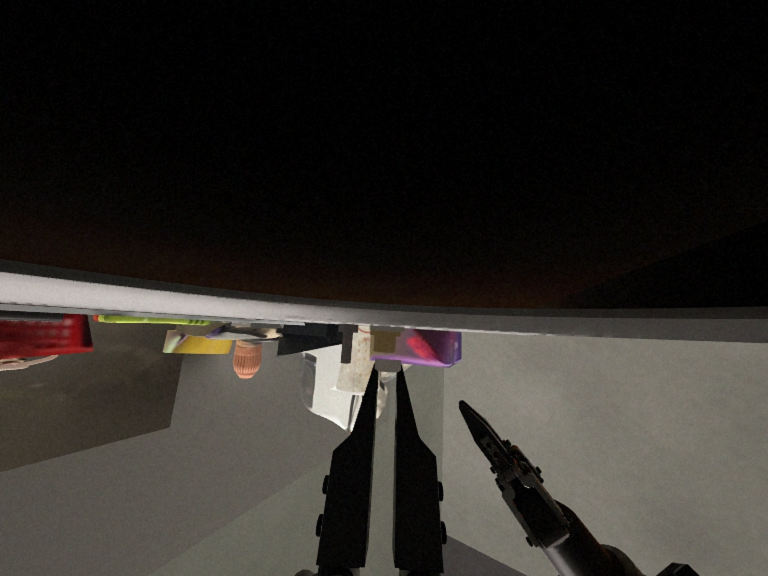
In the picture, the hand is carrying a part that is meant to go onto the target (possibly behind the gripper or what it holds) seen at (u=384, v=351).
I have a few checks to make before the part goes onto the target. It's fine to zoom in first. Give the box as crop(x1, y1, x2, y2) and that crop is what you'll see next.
crop(340, 300, 440, 400)
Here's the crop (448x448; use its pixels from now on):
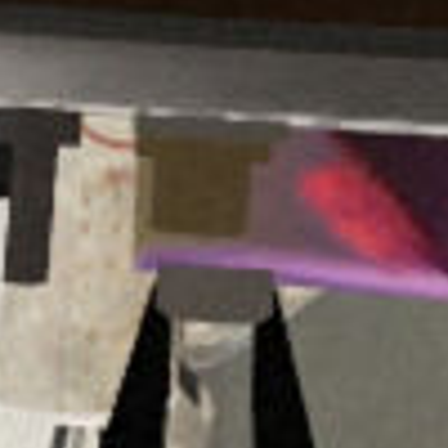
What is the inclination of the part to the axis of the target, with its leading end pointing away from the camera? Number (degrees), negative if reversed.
8
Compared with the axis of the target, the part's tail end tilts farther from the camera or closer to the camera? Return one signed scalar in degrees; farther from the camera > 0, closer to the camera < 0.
-8
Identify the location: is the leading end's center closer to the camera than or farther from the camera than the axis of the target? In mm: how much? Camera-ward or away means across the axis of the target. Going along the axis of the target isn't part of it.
Can't tell exactly from this view: probably between 8.0 mm closer and 11.0 mm farther. A closer look or another angle would help.
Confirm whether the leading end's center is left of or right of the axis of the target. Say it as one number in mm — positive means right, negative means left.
1.9
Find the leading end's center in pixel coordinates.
(215, 267)
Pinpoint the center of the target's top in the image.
(198, 230)
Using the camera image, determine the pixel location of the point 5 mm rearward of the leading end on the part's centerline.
(213, 320)
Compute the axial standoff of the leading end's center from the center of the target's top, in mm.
3.5 mm
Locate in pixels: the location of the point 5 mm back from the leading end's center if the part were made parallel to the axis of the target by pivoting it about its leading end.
(212, 319)
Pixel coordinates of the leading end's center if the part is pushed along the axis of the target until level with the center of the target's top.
(217, 231)
